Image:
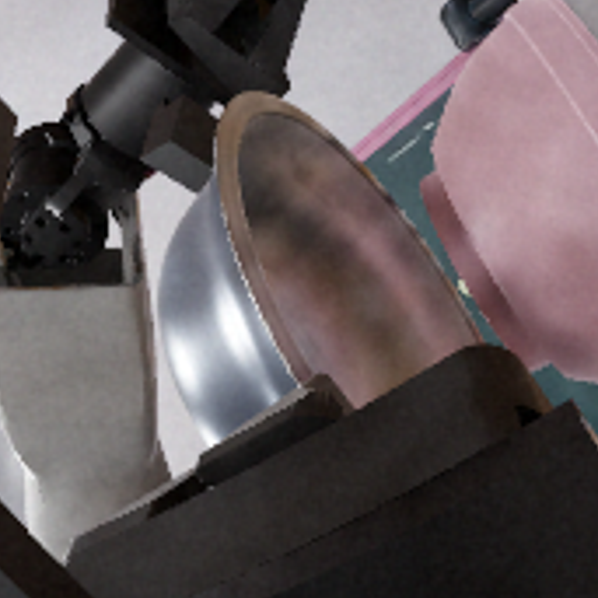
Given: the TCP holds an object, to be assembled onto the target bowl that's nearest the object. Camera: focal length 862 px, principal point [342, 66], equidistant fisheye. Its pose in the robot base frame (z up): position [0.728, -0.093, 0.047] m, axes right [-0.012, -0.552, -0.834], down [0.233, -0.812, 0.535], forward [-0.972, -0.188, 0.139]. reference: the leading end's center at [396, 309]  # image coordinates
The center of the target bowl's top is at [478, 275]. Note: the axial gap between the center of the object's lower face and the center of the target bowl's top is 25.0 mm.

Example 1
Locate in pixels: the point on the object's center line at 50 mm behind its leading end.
[265, 384]

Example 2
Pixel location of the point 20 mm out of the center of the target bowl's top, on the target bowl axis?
[420, 308]

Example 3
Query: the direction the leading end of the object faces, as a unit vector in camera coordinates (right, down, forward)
[0.80, -0.56, -0.21]

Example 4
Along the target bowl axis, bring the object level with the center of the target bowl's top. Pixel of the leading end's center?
[470, 266]

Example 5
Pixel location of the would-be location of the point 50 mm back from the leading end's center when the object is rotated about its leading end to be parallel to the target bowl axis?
[258, 384]

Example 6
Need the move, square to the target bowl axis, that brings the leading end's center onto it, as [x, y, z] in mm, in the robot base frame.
[-3.6, -5.7, 0.0]

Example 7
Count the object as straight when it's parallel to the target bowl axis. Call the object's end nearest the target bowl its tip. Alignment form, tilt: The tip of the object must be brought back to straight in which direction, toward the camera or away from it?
The tip must be brought back 4.8° away from the camera.

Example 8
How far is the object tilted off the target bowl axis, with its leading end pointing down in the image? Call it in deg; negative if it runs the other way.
-1.3

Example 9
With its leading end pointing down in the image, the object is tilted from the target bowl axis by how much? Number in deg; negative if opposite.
-1.3

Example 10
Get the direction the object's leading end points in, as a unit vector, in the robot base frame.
[0.06, 0.06, -1.00]

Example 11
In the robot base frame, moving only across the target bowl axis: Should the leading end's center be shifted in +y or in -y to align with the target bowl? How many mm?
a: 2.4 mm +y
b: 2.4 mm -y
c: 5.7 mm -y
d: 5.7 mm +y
c
